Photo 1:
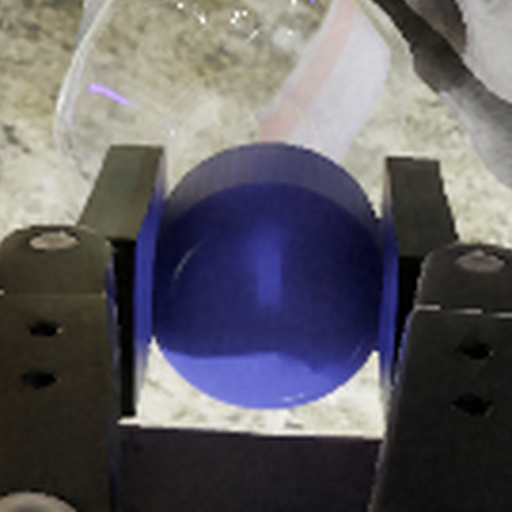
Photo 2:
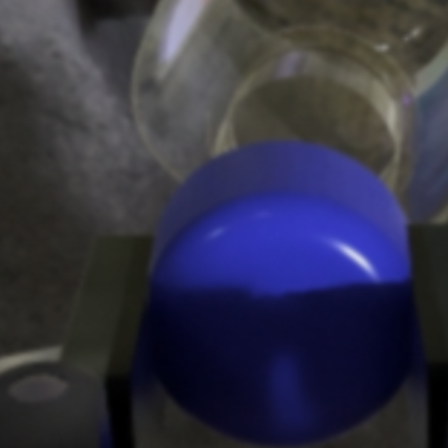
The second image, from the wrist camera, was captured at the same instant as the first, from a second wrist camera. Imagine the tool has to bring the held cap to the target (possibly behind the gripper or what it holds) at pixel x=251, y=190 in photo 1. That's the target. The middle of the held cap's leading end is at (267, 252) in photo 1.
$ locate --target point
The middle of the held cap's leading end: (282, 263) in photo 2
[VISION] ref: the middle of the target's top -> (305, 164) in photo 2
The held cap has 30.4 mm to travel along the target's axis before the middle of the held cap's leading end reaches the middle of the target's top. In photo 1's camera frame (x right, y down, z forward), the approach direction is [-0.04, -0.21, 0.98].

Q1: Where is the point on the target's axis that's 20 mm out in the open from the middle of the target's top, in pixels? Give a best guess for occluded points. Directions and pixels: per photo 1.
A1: (260, 236)

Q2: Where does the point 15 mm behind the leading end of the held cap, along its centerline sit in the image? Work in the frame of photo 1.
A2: (266, 296)

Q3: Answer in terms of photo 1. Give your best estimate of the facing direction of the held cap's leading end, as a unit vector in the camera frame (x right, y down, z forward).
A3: [0.05, -0.20, 0.98]

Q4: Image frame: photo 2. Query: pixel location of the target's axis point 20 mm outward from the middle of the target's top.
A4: (292, 217)

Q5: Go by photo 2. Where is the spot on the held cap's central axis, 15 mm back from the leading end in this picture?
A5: (280, 318)

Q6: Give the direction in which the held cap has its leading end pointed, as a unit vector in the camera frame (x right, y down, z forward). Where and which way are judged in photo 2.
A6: [0.04, -0.34, 0.94]

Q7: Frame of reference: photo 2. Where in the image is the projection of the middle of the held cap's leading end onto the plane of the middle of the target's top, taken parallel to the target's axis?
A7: (303, 175)

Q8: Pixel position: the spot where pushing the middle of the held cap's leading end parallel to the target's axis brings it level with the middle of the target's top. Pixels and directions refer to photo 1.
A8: (253, 179)

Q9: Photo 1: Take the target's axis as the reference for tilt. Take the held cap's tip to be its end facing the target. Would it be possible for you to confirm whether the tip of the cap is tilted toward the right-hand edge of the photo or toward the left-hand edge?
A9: It is tilted toward the right-hand edge.

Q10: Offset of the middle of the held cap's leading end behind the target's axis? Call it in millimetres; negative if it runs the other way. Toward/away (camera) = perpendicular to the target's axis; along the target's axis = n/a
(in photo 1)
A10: -2

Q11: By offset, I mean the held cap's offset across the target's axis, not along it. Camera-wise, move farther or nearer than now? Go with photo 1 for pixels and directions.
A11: Farther

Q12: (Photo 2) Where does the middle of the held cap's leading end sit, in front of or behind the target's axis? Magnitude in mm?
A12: 2 mm behind

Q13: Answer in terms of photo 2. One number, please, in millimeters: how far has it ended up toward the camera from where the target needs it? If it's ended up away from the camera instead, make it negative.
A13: -2 mm
